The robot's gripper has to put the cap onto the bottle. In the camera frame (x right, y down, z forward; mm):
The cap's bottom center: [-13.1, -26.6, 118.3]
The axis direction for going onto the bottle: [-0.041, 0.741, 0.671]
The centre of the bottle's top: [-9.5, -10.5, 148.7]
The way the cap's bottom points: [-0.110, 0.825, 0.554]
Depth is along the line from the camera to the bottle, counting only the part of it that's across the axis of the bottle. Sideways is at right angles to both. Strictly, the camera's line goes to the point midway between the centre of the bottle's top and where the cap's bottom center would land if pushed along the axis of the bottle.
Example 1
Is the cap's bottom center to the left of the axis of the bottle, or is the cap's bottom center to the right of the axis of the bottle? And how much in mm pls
left, 6 mm
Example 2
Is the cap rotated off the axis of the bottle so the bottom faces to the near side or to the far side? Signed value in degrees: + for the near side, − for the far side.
+8
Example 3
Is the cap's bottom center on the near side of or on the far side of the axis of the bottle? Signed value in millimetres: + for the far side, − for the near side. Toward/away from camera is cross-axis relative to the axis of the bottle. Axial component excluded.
-11
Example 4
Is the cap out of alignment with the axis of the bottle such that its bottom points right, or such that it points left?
left
